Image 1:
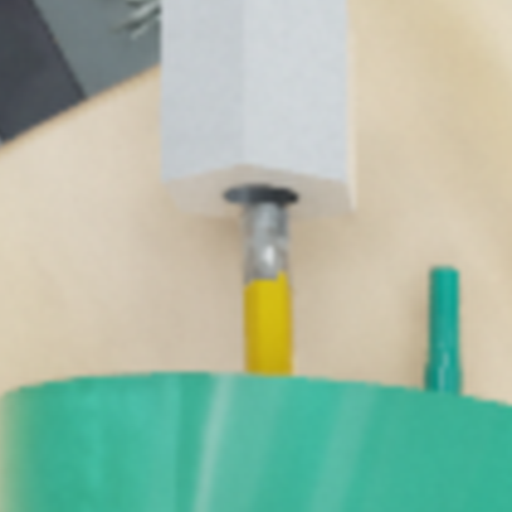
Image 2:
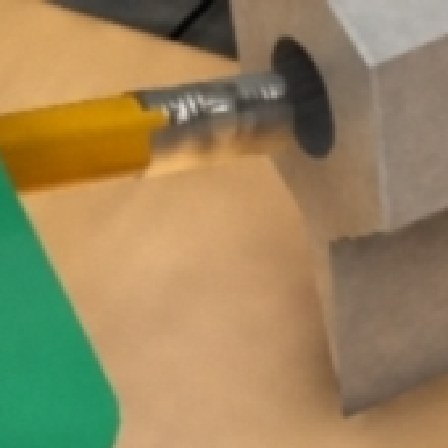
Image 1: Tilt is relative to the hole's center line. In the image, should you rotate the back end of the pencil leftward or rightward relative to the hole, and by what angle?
Leftward, 3°
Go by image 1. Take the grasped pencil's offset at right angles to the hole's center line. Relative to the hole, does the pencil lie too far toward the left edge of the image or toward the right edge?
It lies too far toward the right edge.
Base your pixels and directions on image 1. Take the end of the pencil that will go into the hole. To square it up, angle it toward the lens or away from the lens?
Toward the lens
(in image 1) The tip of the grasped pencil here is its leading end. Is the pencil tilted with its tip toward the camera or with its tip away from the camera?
It's tilted 17° with its tip away from the camera.
